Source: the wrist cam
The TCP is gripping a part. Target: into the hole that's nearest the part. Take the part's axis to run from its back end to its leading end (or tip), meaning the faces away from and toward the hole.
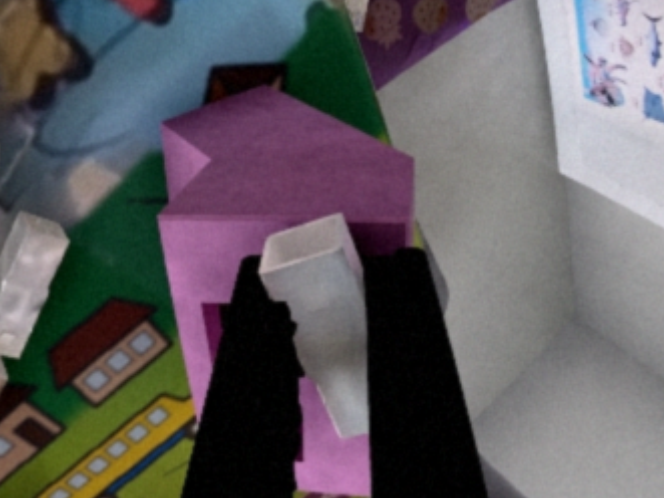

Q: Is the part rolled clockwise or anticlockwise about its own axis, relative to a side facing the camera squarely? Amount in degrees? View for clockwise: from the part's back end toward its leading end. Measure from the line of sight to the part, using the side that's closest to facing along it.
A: Anticlockwise, 19°
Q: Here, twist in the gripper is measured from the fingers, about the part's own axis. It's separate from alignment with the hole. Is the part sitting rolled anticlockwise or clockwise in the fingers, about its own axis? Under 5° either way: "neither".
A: Anticlockwise
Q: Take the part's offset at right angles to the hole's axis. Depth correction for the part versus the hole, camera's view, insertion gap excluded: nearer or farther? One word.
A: farther
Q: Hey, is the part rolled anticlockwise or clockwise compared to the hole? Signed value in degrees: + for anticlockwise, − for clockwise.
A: +17
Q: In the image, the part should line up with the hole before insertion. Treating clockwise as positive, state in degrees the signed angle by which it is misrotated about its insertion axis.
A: -17°
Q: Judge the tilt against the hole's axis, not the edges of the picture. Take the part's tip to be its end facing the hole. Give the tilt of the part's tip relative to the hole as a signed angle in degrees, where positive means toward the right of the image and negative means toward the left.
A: -8°
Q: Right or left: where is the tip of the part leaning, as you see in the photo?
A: left
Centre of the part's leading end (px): (339, 311)
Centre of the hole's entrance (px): (257, 388)
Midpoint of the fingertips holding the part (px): (336, 305)
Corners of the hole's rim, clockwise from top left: (200, 302), (293, 306), (307, 462), (228, 454)
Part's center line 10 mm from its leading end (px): (339, 358)
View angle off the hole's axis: 42°
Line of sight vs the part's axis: 32°
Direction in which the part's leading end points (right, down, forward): [0.07, -0.51, 0.86]
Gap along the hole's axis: 4.0 mm
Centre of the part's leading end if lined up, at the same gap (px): (250, 405)
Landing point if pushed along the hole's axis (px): (343, 295)
